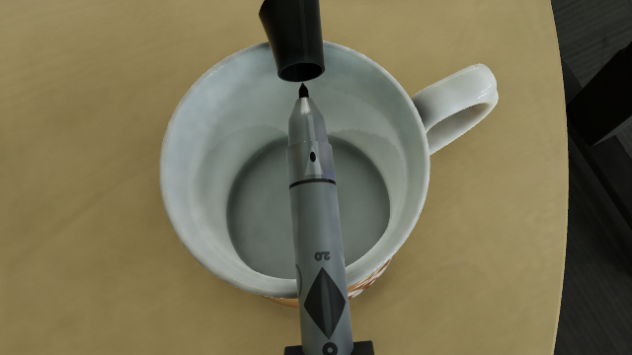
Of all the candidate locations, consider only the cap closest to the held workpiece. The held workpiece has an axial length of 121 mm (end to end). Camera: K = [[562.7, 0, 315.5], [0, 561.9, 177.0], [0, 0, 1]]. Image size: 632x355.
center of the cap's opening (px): (301, 72)
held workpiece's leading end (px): (302, 82)
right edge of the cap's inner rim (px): (322, 69)
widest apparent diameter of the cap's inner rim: 41 px
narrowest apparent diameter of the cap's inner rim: 18 px
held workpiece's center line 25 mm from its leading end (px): (309, 151)
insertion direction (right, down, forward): [-0.11, -0.96, 0.26]
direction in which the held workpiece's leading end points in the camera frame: [-0.09, -0.95, 0.28]
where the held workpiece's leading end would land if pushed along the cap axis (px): (301, 74)
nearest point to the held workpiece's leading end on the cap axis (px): (302, 80)

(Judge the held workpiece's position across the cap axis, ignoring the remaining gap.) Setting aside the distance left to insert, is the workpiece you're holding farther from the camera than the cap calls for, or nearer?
Farther

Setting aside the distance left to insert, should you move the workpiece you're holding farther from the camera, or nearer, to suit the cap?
Nearer

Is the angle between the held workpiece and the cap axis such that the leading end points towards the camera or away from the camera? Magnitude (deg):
1.5° away

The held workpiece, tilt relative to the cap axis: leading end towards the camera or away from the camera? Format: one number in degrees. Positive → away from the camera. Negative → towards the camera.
1.5
